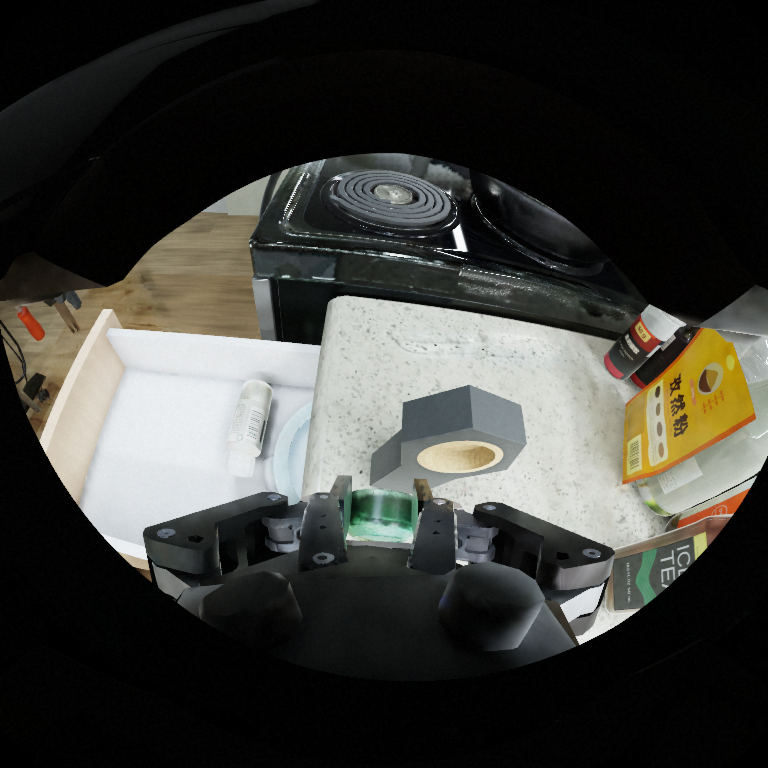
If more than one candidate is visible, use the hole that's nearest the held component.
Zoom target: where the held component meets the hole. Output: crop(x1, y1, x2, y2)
crop(190, 310, 530, 650)
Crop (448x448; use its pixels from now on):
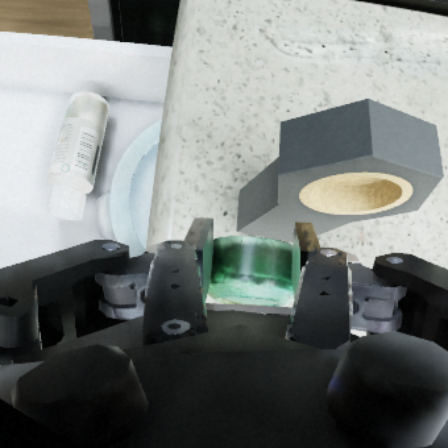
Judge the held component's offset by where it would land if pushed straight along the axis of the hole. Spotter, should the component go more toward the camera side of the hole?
No
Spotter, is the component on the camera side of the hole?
Yes
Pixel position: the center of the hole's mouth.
(356, 196)
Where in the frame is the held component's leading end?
(253, 249)
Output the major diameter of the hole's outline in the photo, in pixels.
93
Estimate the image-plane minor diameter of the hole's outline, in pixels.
34
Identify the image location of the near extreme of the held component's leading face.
(248, 235)
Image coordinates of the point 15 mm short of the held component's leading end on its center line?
(250, 284)
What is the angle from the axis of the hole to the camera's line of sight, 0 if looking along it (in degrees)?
68.6
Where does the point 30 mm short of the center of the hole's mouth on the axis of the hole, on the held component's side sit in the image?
(358, 261)
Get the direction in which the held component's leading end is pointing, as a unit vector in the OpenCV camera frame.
[0.07, -0.83, 0.55]
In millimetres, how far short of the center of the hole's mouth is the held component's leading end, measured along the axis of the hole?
26.6 mm
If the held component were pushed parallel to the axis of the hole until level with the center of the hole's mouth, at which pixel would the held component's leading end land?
(257, 190)
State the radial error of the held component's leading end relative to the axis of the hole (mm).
44.1
